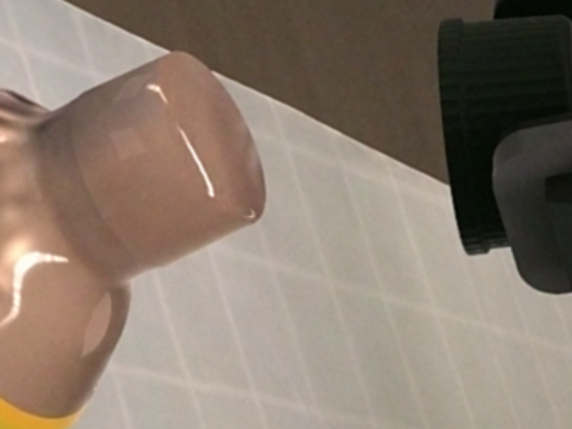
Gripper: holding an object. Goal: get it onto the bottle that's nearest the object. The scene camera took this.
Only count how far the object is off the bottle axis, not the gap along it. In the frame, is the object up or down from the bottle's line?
It's down from the line in the frame.

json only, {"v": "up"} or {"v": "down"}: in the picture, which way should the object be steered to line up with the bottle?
{"v": "up"}

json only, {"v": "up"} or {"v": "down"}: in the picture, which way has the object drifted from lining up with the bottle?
{"v": "down"}

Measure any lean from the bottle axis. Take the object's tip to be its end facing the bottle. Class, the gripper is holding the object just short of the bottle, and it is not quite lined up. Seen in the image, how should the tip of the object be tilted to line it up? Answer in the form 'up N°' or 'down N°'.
down 20°

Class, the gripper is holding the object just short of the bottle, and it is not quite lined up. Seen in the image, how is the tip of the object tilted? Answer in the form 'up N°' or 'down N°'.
up 20°

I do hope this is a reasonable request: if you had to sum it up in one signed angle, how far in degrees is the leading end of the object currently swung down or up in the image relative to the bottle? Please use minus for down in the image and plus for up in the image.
+20°

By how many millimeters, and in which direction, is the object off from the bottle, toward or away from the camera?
6.1 mm away from the camera

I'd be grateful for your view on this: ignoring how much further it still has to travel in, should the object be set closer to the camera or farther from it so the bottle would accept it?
closer

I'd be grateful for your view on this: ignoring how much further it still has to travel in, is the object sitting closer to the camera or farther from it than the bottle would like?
farther

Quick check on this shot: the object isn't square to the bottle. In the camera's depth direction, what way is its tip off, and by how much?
Toward the camera, 13°

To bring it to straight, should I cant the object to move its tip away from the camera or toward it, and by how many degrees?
Tip away from the camera, 13°

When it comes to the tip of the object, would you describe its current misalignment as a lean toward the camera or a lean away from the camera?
Toward
